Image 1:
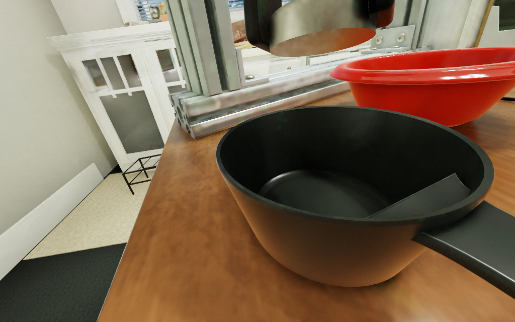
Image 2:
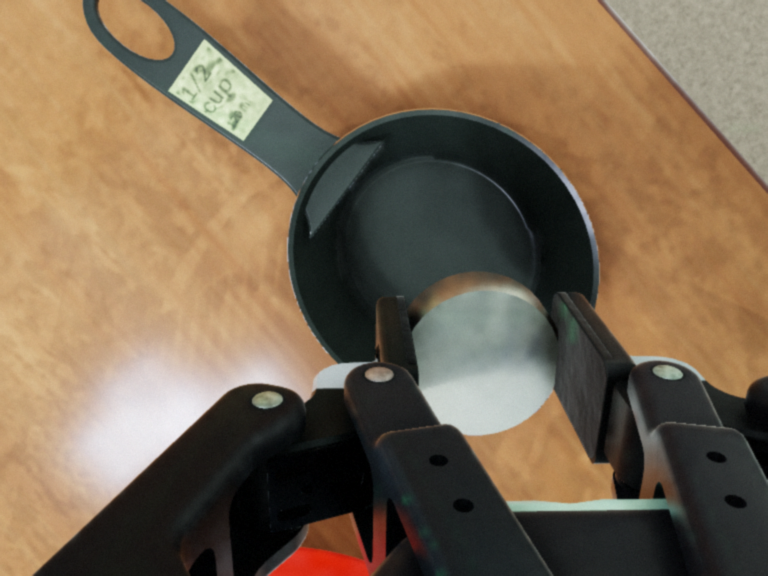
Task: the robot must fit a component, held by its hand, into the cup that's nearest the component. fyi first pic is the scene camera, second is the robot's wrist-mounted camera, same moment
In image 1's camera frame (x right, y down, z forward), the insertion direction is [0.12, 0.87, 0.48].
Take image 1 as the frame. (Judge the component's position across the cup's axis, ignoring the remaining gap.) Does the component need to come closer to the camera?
Yes.
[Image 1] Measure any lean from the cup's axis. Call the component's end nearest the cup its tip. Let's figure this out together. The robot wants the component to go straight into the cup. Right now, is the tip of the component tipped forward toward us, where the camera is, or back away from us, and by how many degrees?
Forward toward us, 12 degrees.
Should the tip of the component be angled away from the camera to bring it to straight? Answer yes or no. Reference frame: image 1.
yes
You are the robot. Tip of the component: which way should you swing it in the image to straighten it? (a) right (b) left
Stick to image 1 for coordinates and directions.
b
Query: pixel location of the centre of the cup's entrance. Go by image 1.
(323, 136)
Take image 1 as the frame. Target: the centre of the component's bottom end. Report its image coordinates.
(319, 45)
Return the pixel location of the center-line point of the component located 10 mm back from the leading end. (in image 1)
(318, 15)
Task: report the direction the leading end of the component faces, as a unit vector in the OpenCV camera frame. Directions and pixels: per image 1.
[0.10, 0.95, 0.28]
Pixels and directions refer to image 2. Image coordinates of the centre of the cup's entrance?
(442, 264)
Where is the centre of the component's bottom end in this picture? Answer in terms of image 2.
(473, 346)
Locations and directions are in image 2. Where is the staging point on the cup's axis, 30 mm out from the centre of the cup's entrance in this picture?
(447, 277)
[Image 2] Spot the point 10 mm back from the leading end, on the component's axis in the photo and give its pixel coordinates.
(480, 364)
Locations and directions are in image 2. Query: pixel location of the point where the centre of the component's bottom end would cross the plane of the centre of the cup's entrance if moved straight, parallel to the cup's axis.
(464, 323)
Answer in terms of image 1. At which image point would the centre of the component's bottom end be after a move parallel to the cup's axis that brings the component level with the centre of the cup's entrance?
(317, 121)
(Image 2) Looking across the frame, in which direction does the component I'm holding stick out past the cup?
To the right.
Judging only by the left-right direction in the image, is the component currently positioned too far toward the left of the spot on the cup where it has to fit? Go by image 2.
No
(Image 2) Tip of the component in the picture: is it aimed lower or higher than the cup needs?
higher
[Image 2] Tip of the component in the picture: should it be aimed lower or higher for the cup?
lower
